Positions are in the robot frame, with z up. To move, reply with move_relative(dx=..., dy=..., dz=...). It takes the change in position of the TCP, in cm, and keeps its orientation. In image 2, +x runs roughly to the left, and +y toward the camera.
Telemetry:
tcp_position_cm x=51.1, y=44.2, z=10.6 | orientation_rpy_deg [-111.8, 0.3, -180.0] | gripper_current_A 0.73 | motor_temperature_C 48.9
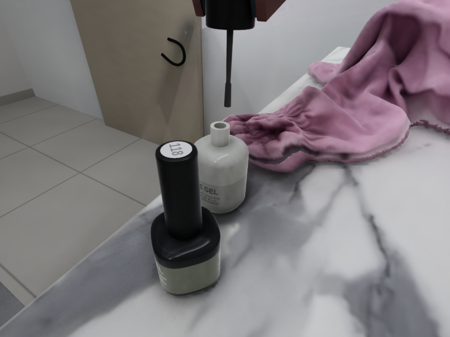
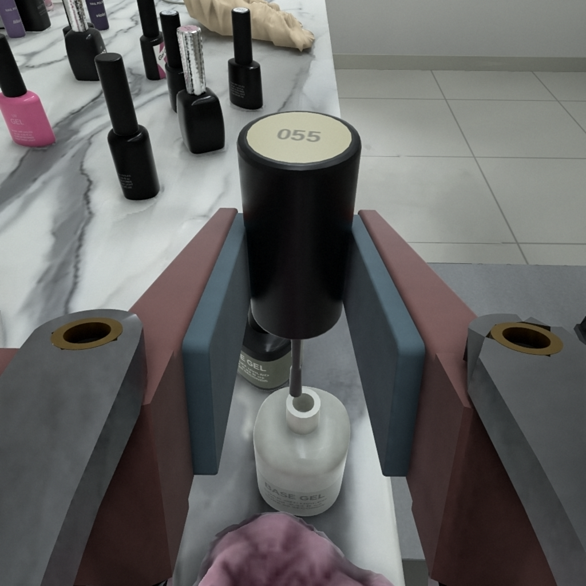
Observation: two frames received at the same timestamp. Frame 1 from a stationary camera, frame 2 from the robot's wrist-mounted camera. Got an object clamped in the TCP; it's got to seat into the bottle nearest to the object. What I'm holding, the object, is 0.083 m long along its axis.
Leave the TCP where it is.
move_relative(dx=0.0, dy=0.0, dz=0.0)
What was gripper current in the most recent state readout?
0.73 A
